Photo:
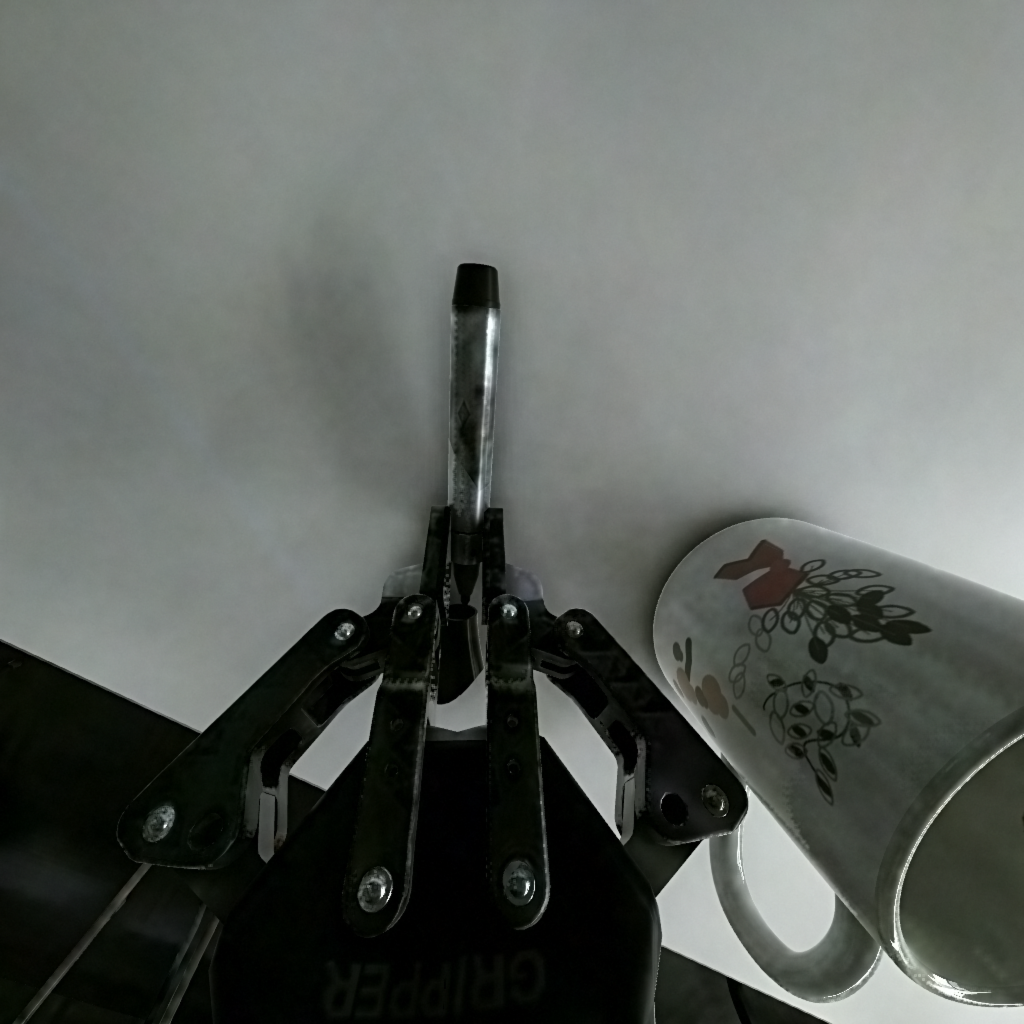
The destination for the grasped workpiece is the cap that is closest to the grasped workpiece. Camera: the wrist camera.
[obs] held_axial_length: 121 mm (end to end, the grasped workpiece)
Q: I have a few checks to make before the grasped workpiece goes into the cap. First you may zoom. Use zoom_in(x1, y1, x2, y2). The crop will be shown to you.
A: zoom_in(400, 540, 500, 640)
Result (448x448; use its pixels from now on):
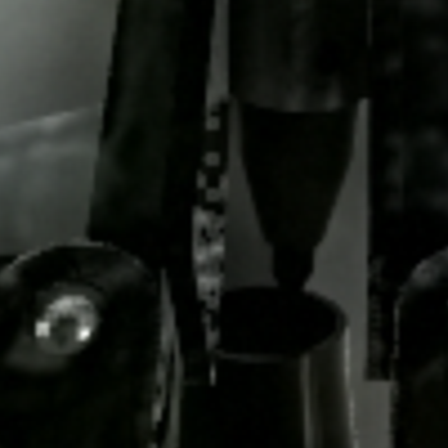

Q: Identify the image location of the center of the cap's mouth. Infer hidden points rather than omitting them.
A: (261, 320)

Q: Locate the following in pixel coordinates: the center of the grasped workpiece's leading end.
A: (291, 293)

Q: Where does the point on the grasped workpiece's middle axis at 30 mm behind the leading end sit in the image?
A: (302, 2)

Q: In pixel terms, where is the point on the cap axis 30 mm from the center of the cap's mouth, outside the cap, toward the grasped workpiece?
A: (276, 2)

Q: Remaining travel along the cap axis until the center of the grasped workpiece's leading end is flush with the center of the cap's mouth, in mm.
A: 1.4 mm

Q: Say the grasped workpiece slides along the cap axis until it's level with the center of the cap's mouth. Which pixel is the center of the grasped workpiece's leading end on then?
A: (290, 307)

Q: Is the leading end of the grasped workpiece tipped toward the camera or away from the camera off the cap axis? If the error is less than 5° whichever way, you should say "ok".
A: away
